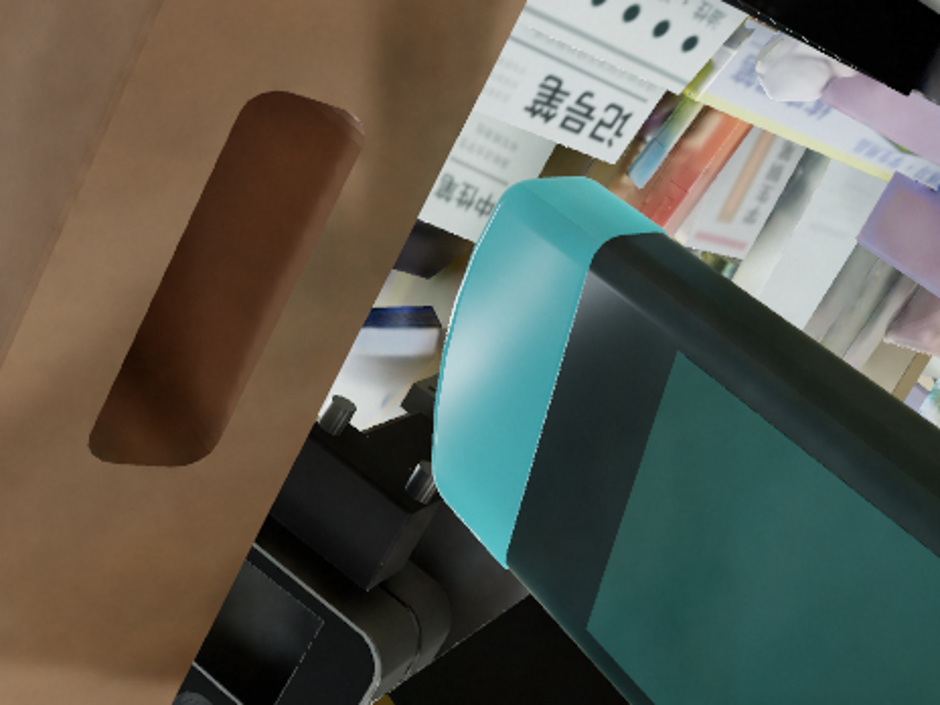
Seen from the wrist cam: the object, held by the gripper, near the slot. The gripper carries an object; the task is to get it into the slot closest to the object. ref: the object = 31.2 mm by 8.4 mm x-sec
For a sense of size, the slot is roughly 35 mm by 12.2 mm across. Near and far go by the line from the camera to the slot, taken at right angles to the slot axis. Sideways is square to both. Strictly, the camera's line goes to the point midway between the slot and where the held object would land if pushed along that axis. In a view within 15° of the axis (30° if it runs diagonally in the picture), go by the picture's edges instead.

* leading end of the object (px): (480, 313)
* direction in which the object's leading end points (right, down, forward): [-0.58, -0.45, 0.68]
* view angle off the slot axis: 41°
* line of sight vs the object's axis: 48°
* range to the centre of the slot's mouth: 11.0 cm
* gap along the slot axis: 10.4 mm
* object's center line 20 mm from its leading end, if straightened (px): (628, 450)
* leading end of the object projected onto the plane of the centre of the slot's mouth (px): (417, 255)
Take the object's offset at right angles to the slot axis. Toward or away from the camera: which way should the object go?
Toward the camera
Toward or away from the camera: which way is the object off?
Away from the camera
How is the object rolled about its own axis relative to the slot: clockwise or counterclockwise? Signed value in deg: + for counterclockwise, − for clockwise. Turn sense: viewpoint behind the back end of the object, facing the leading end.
16
